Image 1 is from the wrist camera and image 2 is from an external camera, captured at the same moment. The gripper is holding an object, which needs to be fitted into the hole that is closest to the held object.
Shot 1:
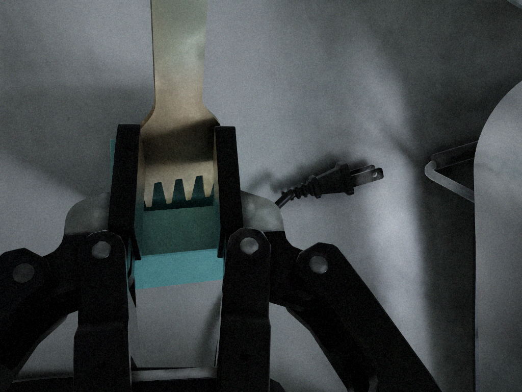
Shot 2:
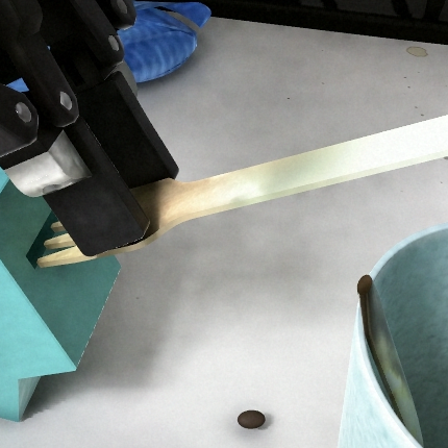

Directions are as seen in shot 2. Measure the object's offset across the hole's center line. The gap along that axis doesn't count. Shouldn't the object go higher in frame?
Yes
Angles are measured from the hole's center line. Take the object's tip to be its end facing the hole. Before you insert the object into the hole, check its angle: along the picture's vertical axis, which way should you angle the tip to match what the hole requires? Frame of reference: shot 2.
Up
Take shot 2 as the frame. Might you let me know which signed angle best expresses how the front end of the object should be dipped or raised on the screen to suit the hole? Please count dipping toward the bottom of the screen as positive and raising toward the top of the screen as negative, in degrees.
-2°
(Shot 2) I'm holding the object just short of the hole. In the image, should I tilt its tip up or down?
Up
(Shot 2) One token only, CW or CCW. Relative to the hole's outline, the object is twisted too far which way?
CCW
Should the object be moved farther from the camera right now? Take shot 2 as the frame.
Yes
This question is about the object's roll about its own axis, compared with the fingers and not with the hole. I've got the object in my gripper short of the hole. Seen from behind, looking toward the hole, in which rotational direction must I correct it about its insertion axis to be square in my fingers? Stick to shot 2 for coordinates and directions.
Clockwise
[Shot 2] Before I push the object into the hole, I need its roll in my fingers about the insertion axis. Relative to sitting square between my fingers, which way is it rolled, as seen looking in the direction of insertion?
Counterclockwise
